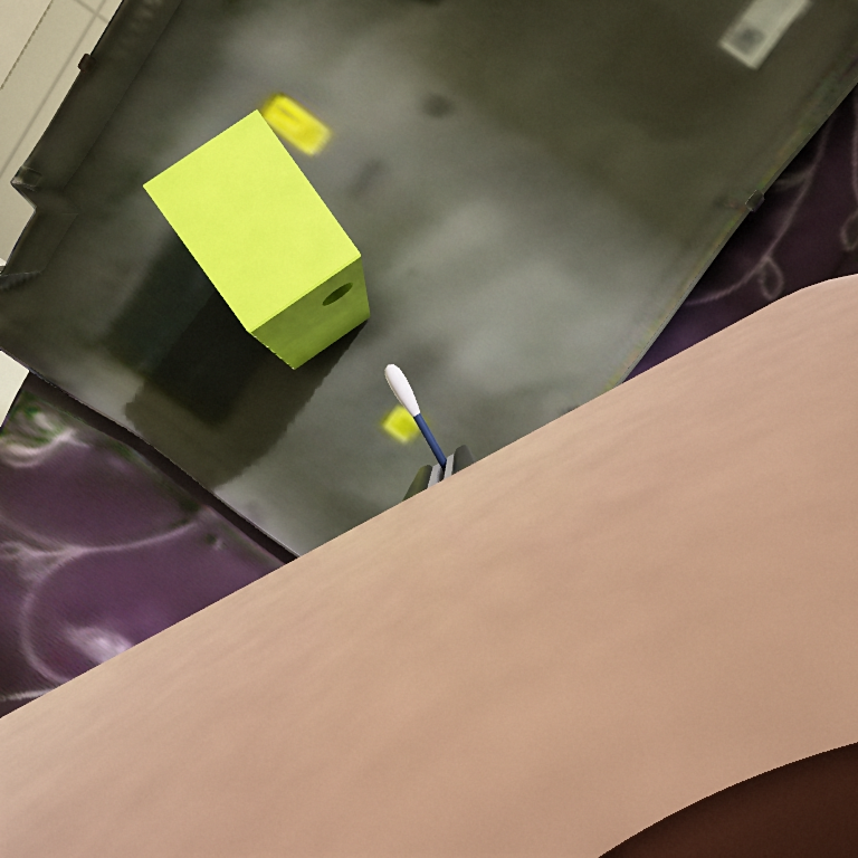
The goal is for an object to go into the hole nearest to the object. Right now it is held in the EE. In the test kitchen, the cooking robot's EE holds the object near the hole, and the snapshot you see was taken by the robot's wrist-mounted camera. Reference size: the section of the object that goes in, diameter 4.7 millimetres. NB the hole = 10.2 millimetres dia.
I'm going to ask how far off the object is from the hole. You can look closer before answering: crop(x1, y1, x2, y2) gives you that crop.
crop(250, 200, 500, 450)
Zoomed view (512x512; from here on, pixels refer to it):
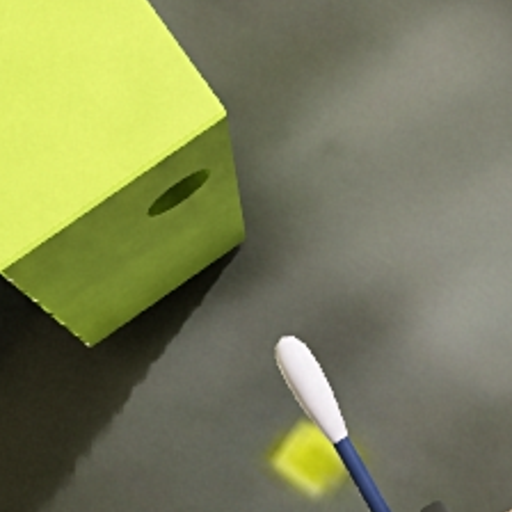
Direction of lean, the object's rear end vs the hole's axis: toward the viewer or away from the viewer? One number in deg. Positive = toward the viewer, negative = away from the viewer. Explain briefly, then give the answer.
If it were straight, the object would be seen about 84° from end-on
It's seen about 90° from end-on
Its rear end leans 90 - 84 = 6° away from the viewer, so its leading end points toward the viewer
Answer: -6
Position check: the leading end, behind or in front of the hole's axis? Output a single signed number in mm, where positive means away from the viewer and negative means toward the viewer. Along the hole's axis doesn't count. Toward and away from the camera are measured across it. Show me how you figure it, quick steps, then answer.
Leading end at (282, 337), hole at (179, 192)
Gap along the axis ≈ 23.3 mm
Pushed straight in, it lands at (175, 189)
Its miss has a component of 4.5 px toward the viewer
Scale that way ≈ 1.85 px/mm
Offset = 4.5 / 1.85 = 2.4 mm
Answer: -2.4
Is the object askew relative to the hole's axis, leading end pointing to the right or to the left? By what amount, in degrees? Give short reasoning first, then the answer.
Leading end at (282, 337)
20 mm back along its center line: (358, 472)
If it were straight, that would be at (373, 464)
The difference has a component of 16.7 px to the left
At about 7.77 px/mm, that's 16.7 / 7.77 = 2.1 mm
Its rear end leans asin(2.1 / 20) = 6° that way, so its leading end points to the right
Answer: 6° right
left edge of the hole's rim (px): (147, 215)
